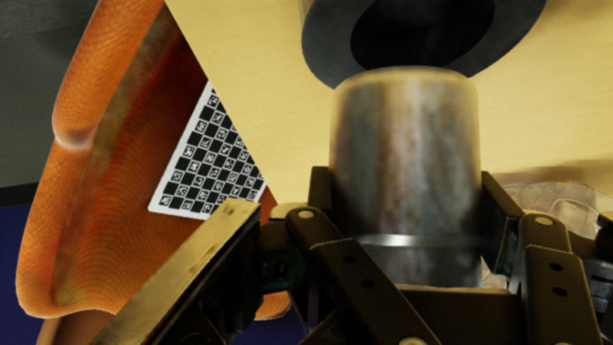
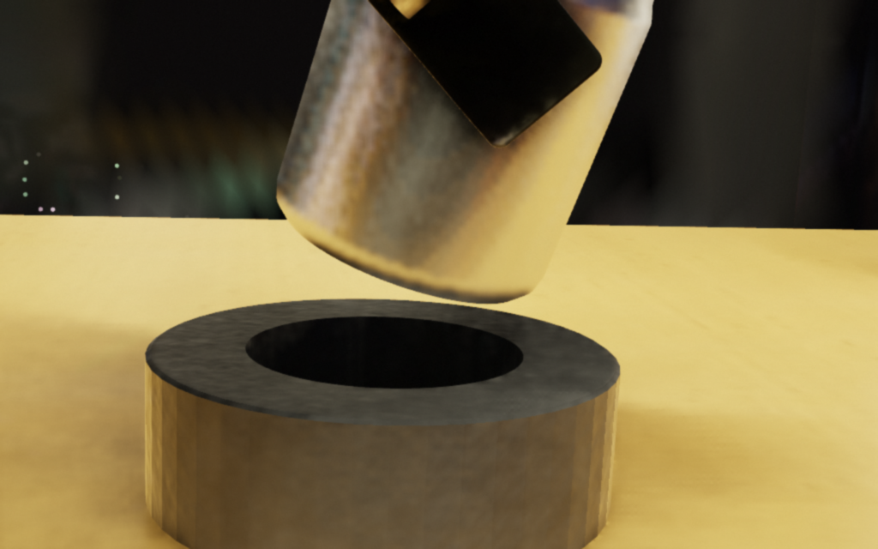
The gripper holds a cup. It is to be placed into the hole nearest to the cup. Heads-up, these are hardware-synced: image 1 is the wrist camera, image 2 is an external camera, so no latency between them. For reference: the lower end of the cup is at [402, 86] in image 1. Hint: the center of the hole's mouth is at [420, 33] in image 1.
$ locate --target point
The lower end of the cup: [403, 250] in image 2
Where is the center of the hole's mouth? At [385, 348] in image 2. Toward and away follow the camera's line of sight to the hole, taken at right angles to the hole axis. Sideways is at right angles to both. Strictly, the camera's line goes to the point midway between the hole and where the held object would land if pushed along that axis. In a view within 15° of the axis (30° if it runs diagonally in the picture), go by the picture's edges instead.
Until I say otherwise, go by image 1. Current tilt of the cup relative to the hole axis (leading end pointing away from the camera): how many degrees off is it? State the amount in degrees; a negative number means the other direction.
-13
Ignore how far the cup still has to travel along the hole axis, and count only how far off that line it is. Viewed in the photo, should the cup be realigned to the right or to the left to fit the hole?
Right
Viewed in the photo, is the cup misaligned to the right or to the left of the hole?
Left
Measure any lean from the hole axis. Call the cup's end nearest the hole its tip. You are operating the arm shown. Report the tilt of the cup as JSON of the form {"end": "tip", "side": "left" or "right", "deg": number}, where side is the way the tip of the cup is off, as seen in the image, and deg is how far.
{"end": "tip", "side": "right", "deg": 13}
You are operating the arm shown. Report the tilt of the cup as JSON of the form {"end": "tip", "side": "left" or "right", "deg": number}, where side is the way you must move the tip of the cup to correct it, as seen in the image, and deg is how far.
{"end": "tip", "side": "left", "deg": 13}
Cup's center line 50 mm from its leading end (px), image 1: [402, 219]
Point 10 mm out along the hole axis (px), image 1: [426, 53]
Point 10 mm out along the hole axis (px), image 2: [387, 300]
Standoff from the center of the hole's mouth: 22.4 mm
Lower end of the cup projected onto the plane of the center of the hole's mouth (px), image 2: [398, 364]
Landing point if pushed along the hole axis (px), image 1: [391, 40]
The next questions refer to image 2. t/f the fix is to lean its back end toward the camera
false
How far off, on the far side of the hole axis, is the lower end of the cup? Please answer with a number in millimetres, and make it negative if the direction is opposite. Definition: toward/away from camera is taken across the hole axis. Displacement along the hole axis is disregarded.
-11.3
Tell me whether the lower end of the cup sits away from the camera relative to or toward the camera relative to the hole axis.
Toward
